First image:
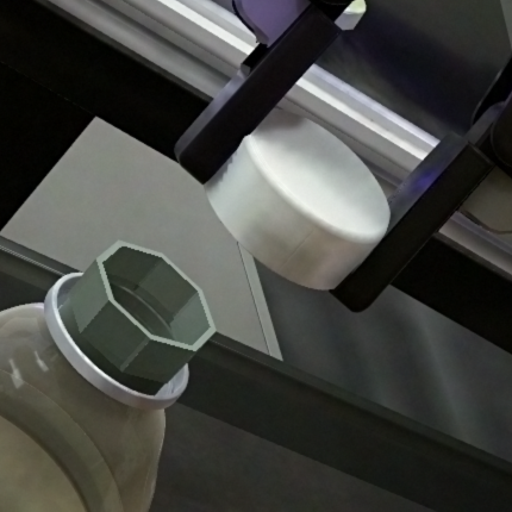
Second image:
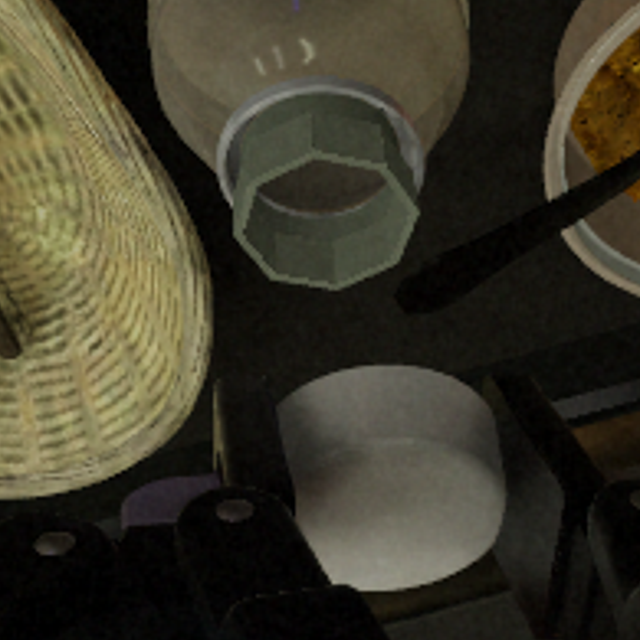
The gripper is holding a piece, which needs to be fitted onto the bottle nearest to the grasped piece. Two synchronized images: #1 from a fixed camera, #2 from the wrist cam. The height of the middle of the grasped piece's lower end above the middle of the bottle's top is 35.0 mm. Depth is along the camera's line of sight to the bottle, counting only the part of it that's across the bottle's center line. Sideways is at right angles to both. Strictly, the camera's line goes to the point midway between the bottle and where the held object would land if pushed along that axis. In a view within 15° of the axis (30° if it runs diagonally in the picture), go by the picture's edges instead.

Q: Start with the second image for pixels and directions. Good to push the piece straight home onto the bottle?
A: Not yet. Shift the piece 3.8 mm left and 11.6 mm closer to the camera. Then push it straight on.
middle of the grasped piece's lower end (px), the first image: [276, 221]
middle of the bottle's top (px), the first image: [157, 294]
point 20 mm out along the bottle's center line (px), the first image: [217, 229]
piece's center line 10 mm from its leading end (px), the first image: [308, 185]
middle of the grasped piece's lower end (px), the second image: [377, 447]
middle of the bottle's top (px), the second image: [326, 224]
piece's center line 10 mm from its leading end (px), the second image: [382, 503]
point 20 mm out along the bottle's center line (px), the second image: [336, 316]
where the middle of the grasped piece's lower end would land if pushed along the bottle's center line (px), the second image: [357, 276]
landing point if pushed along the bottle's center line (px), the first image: [167, 339]

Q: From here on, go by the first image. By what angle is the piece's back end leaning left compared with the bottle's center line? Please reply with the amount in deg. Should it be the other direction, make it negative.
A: +1
